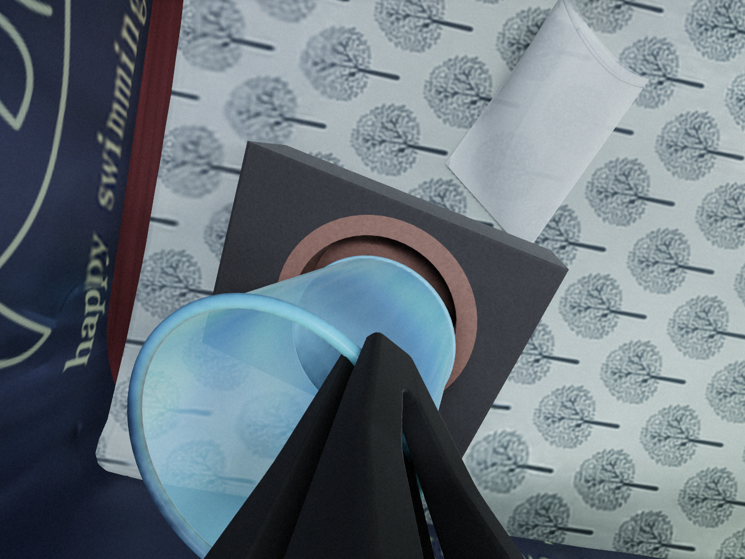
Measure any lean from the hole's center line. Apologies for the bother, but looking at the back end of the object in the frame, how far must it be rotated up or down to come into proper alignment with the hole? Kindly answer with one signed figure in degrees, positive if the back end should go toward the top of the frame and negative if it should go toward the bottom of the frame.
-5°

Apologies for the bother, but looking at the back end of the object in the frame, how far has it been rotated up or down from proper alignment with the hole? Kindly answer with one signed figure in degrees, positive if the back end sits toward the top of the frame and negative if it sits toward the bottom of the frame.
+5°

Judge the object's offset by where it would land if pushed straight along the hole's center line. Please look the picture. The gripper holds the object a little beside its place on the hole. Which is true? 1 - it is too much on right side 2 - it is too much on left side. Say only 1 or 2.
1

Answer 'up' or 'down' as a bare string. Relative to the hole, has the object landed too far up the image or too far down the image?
down

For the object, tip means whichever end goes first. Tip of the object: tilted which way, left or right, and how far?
4° to the right
